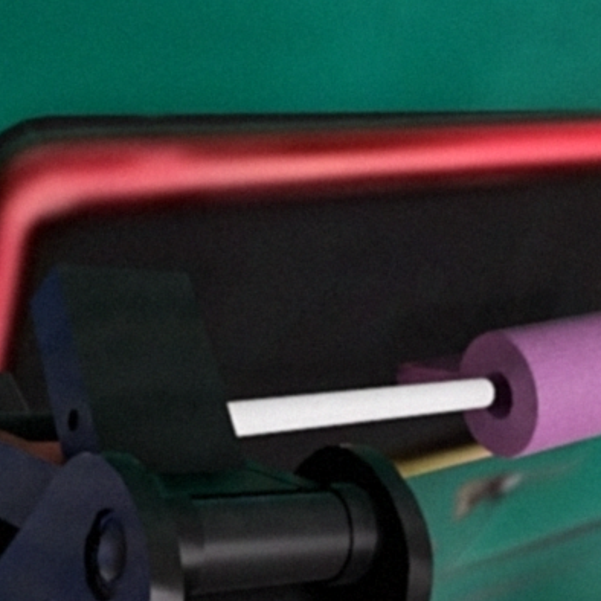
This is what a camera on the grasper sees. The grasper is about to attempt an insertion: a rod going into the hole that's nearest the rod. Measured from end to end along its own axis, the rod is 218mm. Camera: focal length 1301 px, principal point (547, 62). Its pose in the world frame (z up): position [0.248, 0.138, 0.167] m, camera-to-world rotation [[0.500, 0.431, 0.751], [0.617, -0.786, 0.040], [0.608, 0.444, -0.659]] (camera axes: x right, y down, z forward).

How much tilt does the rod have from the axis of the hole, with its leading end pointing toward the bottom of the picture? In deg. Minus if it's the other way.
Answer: 4

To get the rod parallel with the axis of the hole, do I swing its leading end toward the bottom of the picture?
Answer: No

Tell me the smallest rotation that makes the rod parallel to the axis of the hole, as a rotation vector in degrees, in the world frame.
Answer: [2, -4, 10]

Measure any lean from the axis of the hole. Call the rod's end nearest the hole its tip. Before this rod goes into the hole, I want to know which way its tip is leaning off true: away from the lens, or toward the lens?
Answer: Away from the lens

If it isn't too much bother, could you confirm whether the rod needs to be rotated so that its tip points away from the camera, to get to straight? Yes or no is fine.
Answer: No

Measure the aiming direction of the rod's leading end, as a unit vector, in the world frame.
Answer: [0.94, 0.32, -0.07]
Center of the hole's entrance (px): (497, 395)
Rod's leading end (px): (486, 392)
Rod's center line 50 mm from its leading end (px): (260, 416)
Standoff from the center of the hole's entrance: 2.2 mm
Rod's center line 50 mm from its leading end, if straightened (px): (231, 449)
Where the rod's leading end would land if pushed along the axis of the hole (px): (495, 390)
